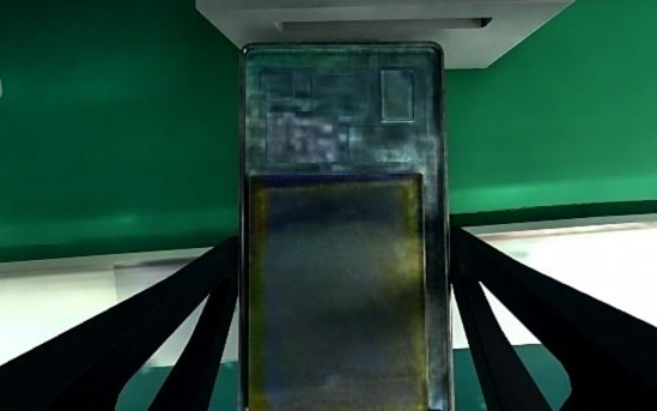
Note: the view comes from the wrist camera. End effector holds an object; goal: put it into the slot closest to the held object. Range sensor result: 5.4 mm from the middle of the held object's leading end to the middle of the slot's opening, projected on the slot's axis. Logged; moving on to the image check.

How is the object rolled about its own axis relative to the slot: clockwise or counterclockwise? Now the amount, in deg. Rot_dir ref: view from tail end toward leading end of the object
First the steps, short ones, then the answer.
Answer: Across its leading end, its midline runs from [247, 45] to [436, 44]
Matched to the slot, that would run from [248, 48] to [438, 42]
So it's rolled about 3° clockwise
=> 3° clockwise

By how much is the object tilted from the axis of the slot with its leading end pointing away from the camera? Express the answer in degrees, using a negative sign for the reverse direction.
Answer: 5

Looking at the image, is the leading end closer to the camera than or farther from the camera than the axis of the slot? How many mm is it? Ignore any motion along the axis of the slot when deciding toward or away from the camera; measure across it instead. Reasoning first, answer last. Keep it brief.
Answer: Leading end at [342, 45], slot at [381, 25]
Gap along the axis ≈ 5.4 mm
Pushed straight in, it lands at [342, 31]
Its miss has a component of 5.6 px farther from the camera
Scale that way ≈ 1.16 px/mm
Offset = 5.6 / 1.16 = 4.8 mm
=> 4.8 mm farther

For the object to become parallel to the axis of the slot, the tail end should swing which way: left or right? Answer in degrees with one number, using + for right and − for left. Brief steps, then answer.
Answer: Leading end at [342, 45]
50 mm back along its center line: [343, 169]
If it were straight, that would be at [343, 169]
The difference has a component of 1.4 px right
At about 2.49 px/mm, that's 1.4 / 2.49 = 0.6 mm
Its tail end leans asin(0.6 / 50) = 1° that way, so its leading end points left
=> -1

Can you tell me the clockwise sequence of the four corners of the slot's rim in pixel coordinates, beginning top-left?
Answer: [273, 22], [494, 17], [484, 28], [279, 32]

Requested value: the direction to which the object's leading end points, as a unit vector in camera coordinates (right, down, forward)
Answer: [-0.01, -1.00, 0.05]

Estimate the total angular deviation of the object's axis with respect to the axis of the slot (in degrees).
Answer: 5
